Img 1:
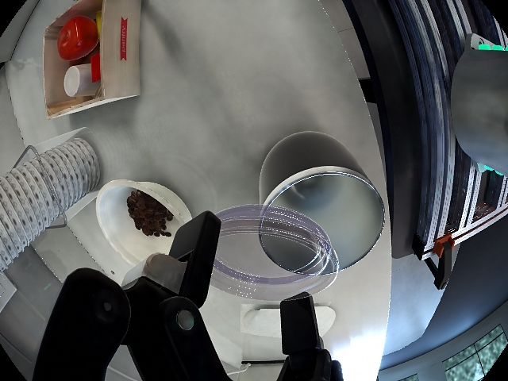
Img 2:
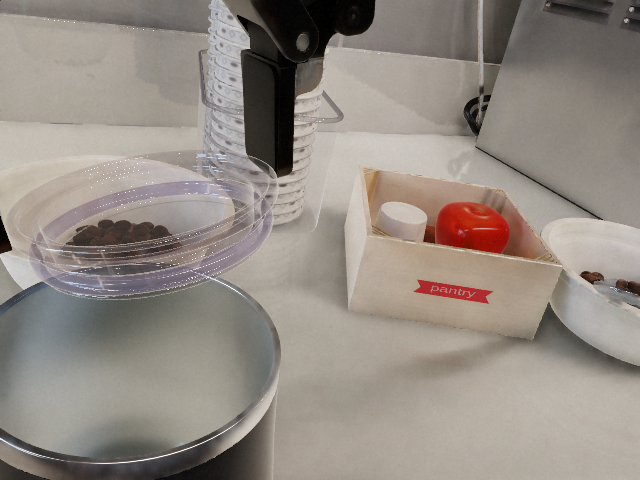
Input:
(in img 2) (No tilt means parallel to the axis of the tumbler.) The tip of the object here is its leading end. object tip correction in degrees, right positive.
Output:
-12.3
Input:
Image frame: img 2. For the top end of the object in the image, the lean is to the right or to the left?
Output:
left
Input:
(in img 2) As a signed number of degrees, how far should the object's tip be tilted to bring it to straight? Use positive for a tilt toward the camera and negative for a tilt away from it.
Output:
-5.0°
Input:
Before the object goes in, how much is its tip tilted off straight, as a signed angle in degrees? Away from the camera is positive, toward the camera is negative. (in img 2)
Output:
-5.0°
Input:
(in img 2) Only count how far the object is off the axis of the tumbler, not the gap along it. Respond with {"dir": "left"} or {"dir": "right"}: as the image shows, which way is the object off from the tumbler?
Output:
{"dir": "right"}
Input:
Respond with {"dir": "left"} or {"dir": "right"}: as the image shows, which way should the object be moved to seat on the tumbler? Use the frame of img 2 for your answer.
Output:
{"dir": "left"}
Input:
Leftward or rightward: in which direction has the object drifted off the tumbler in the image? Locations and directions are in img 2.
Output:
Rightward
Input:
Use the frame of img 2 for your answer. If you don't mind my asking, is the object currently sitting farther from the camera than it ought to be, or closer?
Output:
farther
